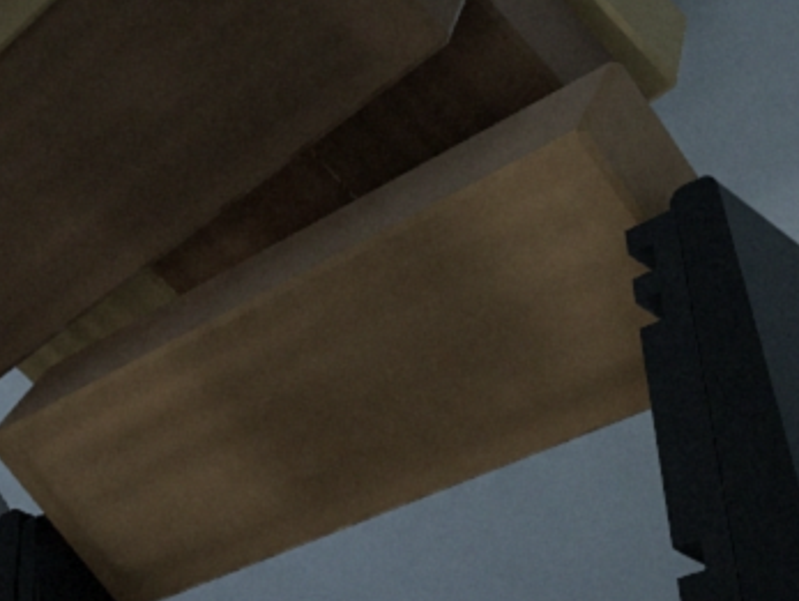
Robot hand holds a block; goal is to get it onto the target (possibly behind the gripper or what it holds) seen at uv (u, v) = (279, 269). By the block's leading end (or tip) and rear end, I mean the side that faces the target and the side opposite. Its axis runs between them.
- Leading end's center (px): [366, 329]
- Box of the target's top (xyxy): [118, 121, 447, 401]
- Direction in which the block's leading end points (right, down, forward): [0.39, -0.50, 0.77]
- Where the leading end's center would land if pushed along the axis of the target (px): [384, 283]
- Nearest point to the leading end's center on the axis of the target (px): [257, 315]
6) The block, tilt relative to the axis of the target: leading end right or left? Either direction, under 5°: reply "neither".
Right
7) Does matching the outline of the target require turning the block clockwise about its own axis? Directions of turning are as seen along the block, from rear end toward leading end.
No
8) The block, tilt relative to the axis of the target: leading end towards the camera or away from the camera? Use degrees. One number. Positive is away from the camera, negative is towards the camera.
1
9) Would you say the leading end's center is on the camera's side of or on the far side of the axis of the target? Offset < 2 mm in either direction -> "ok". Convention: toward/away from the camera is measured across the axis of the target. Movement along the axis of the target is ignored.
Camera's side
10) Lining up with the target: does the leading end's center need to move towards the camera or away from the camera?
Away
